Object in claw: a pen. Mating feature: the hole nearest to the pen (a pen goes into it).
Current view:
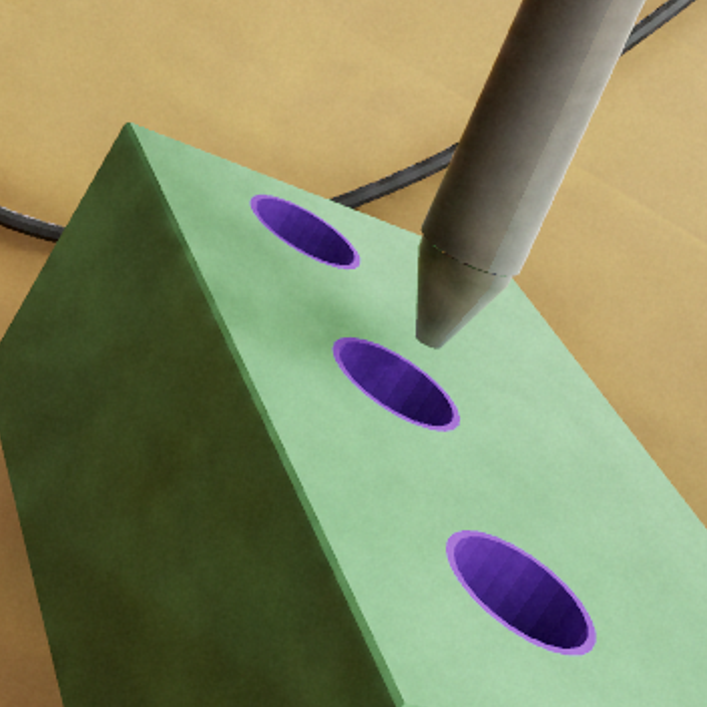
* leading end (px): (426, 345)
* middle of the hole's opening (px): (396, 383)
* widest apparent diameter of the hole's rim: 134 px
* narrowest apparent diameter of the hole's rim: 48 px
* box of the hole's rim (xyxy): [339, 341, 453, 426]
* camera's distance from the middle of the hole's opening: 19.2 cm
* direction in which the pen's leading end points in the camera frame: [-0.39, 0.90, 0.19]
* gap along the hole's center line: 5.6 mm
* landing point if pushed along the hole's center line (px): (401, 384)
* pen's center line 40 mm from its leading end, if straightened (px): (615, 50)

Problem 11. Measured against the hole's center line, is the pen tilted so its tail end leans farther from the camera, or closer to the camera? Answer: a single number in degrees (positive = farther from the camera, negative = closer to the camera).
+1

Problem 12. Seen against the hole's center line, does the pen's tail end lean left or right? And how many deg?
left, 8°

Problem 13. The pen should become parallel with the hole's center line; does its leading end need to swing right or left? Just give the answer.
left

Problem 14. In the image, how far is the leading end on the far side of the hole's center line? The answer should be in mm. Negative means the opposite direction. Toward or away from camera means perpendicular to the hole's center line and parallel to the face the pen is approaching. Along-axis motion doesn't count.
+0.4

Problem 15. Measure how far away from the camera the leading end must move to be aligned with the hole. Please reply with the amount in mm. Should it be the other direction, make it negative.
-0.4
